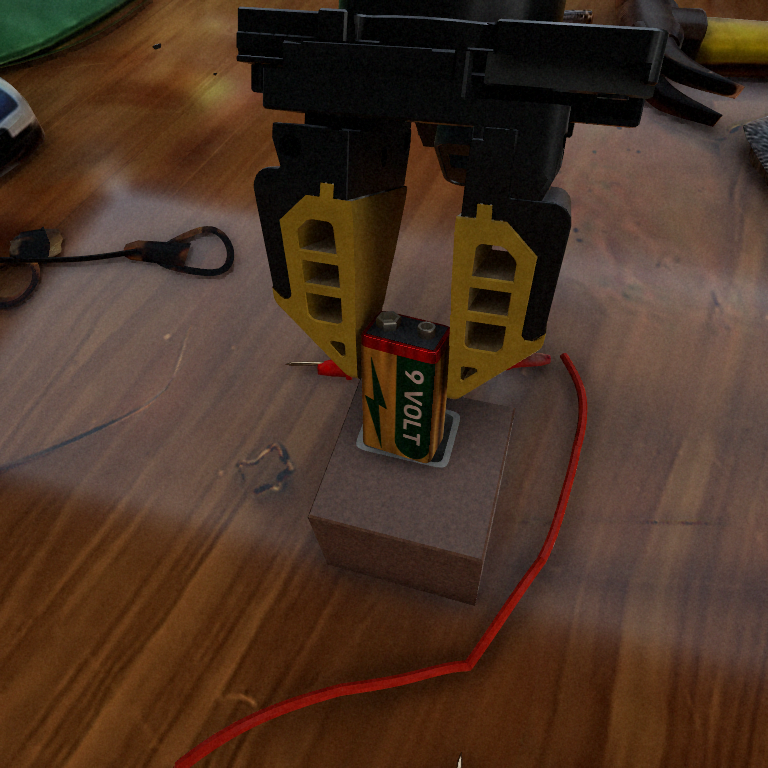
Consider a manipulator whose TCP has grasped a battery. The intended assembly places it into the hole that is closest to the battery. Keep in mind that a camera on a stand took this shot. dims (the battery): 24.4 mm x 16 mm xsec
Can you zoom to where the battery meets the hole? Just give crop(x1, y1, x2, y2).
crop(230, 340, 500, 610)
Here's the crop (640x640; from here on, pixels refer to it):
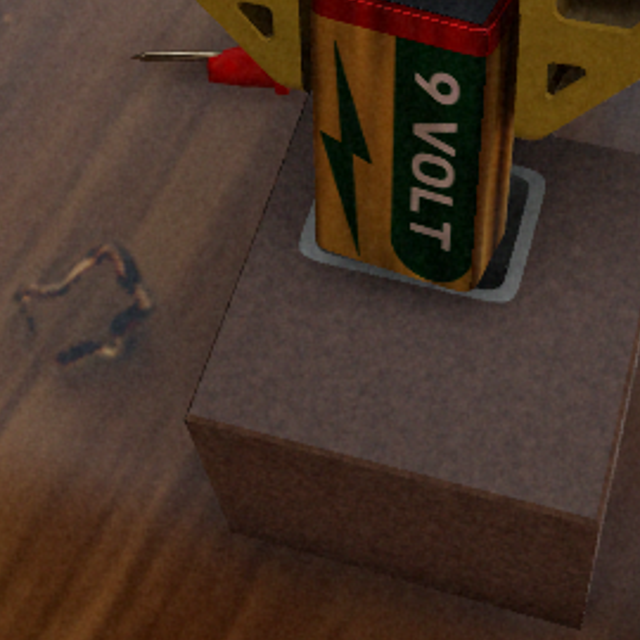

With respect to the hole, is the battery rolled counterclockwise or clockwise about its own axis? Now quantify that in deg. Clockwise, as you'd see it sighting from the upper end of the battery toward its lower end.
Clockwise, 6 deg

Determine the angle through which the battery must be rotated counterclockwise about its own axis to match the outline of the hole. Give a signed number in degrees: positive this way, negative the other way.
6

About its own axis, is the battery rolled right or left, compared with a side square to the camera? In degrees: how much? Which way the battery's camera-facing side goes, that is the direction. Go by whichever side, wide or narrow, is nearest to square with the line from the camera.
Left, 21 deg

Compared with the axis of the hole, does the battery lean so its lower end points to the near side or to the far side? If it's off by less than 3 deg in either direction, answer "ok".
Near side

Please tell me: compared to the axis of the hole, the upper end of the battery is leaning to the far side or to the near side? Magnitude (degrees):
Far side, 16 deg

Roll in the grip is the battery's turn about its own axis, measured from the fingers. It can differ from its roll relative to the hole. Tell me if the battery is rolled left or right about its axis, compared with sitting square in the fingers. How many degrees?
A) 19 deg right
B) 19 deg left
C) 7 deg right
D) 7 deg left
D

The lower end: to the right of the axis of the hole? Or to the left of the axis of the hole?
Left

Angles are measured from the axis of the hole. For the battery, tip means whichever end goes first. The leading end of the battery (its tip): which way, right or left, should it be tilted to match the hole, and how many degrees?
Right, 5°

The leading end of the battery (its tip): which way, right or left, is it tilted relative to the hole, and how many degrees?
Left, 5°

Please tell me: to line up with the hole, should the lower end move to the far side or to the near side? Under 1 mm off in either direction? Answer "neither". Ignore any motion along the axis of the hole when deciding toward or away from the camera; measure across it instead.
Far side

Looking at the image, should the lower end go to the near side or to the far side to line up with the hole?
Far side

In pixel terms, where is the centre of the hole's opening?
[423, 213]

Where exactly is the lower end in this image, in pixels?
[410, 237]

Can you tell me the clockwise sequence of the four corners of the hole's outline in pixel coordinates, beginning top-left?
[350, 139], [533, 177], [501, 294], [311, 250]

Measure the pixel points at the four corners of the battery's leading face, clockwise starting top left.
[355, 180], [509, 226], [471, 300], [310, 249]

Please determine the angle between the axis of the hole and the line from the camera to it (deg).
30 deg

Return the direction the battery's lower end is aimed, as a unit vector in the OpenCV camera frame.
[-0.01, 0.78, 0.63]

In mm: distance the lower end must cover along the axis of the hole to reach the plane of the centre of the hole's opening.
3.3 mm

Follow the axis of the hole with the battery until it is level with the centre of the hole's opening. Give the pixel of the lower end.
[411, 249]
